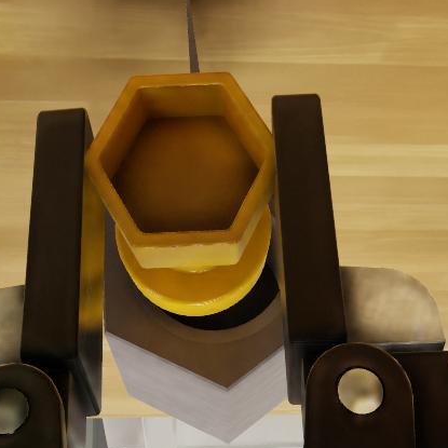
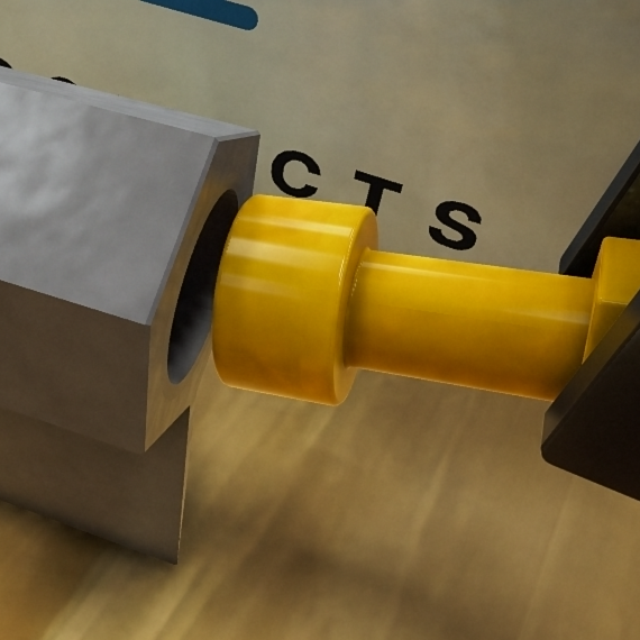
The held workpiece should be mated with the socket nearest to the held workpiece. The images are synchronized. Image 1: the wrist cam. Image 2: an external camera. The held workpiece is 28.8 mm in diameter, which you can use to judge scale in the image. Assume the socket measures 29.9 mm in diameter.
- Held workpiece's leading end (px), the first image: (195, 241)
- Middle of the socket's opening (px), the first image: (213, 255)
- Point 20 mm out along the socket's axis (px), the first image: (211, 219)
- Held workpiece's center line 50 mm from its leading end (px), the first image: (186, 181)
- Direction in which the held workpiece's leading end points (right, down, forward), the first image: [0.01, 0.41, 0.91]
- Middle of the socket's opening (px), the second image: (204, 288)
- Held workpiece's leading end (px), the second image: (242, 290)
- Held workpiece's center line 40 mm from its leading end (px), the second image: (524, 333)
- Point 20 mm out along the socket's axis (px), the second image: (336, 327)
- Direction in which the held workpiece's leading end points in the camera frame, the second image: [-0.92, -0.17, 0.36]
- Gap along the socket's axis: 4.9 mm
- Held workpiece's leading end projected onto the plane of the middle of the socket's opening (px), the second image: (211, 281)
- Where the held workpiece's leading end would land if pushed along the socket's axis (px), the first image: (196, 249)
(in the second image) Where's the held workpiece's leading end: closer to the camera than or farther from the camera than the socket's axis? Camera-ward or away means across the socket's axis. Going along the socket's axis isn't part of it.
Farther
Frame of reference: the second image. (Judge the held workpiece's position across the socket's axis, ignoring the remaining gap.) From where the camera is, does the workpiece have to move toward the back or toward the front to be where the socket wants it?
front
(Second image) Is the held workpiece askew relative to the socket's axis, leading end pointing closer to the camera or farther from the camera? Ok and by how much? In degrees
Farther, 6°
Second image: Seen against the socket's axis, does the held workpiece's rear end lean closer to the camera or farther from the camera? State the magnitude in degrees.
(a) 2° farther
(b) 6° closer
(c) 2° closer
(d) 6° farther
b
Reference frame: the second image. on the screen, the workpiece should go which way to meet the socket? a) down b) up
a
